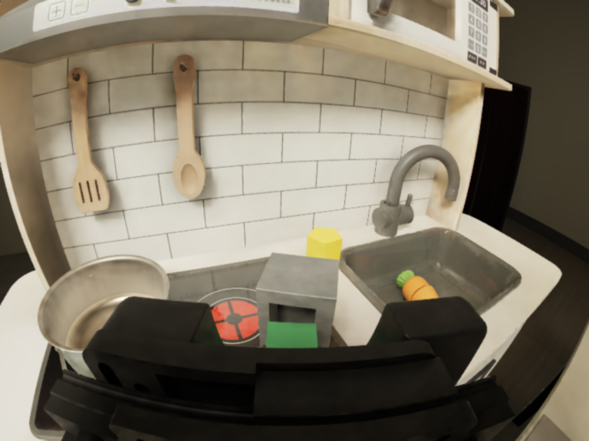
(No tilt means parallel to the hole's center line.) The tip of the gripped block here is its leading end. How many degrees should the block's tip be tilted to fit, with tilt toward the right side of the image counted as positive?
12°
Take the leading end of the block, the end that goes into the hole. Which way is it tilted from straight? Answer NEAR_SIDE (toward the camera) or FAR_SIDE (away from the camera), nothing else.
NEAR_SIDE
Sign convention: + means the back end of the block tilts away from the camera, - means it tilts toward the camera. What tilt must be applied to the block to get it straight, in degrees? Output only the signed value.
-11
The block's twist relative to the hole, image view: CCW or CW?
CW
